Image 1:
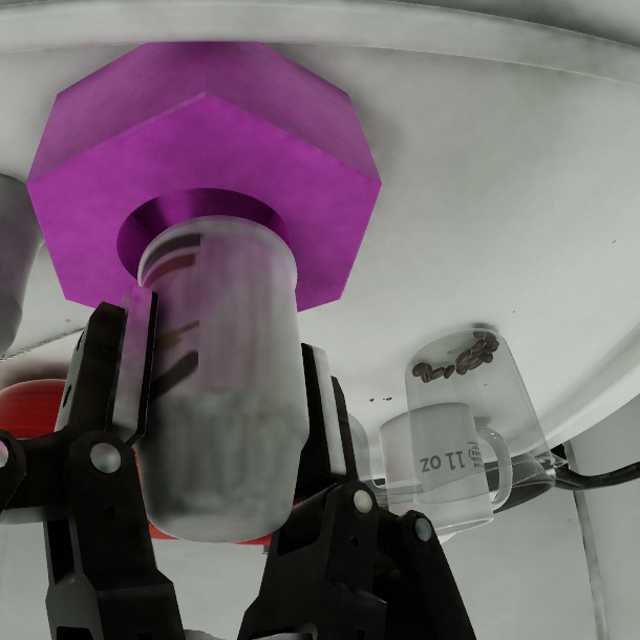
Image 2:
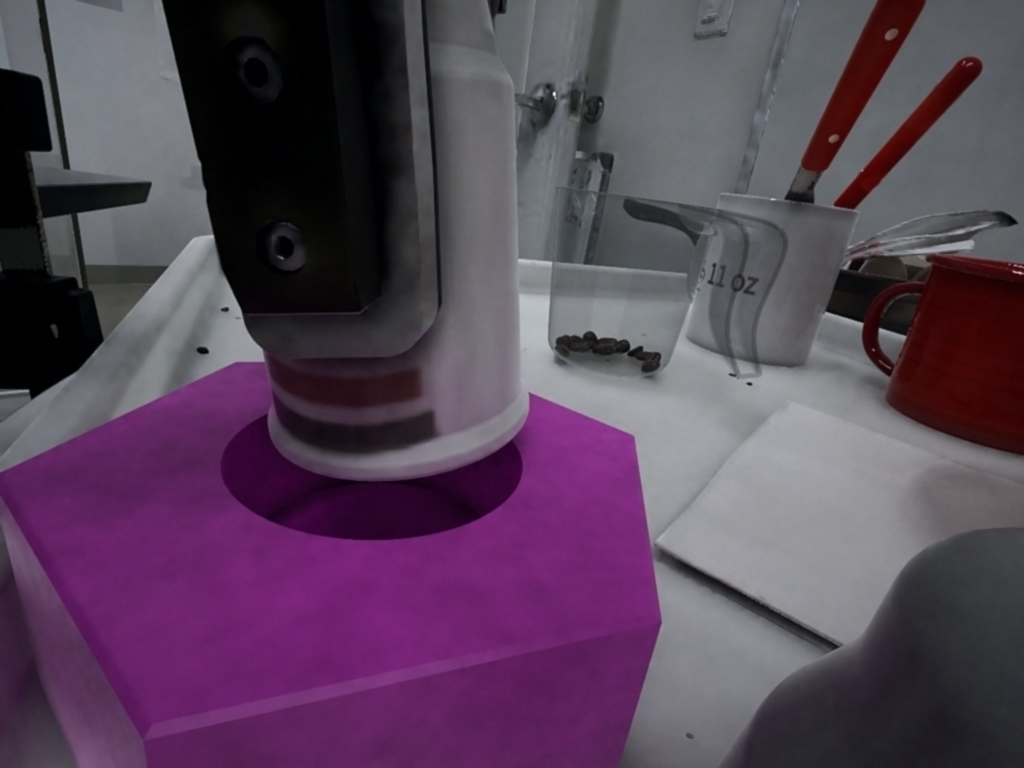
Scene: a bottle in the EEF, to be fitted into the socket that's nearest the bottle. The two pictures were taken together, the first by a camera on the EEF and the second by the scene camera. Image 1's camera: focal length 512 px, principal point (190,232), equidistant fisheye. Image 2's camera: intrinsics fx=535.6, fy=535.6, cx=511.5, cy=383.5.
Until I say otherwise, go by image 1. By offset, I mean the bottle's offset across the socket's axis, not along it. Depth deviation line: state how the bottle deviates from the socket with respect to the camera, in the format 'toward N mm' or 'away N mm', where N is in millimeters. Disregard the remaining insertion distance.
away 4.4 mm

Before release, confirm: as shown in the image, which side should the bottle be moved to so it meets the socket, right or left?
Left

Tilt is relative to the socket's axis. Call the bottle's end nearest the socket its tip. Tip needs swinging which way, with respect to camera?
Toward the camera.

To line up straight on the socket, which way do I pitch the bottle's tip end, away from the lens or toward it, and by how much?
Toward the lens, 9°

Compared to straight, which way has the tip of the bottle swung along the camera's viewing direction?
Away from the camera
